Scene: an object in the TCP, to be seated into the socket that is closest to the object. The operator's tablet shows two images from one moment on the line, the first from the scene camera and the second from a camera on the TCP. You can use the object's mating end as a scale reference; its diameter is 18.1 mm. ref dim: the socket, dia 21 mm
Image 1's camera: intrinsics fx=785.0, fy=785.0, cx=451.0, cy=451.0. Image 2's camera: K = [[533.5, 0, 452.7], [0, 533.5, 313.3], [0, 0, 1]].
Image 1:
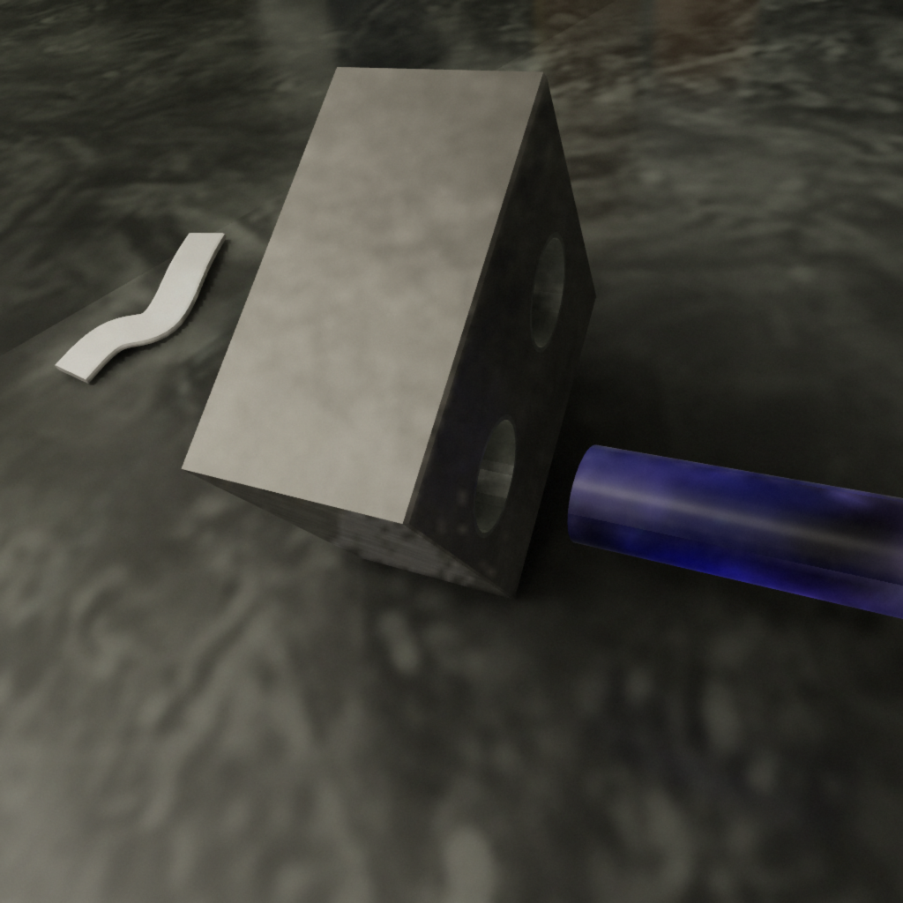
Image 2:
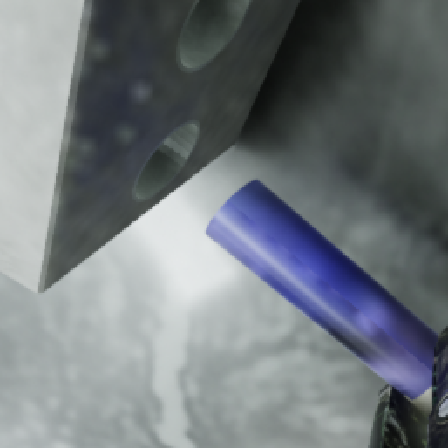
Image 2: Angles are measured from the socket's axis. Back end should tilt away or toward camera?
away
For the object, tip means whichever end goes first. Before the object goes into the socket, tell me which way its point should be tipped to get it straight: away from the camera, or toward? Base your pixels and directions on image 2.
Toward
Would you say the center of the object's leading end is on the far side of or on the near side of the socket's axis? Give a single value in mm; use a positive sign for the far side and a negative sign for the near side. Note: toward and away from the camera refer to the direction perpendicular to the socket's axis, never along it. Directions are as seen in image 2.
0
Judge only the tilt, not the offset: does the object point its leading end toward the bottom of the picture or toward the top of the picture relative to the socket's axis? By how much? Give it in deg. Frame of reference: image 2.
4° up
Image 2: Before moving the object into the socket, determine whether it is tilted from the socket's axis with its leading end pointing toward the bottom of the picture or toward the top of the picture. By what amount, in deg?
4° up
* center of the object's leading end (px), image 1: (583, 493)
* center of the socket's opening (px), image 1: (496, 476)
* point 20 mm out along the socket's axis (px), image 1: (603, 499)
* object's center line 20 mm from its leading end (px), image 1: (699, 514)
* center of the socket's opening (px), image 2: (167, 161)
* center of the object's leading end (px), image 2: (231, 206)
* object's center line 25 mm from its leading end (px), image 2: (316, 274)
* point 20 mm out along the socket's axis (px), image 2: (244, 216)
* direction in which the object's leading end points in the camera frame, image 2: [-0.75, -0.64, -0.18]
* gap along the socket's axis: 16 mm
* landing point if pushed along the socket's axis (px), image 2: (168, 160)
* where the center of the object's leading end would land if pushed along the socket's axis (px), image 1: (496, 475)
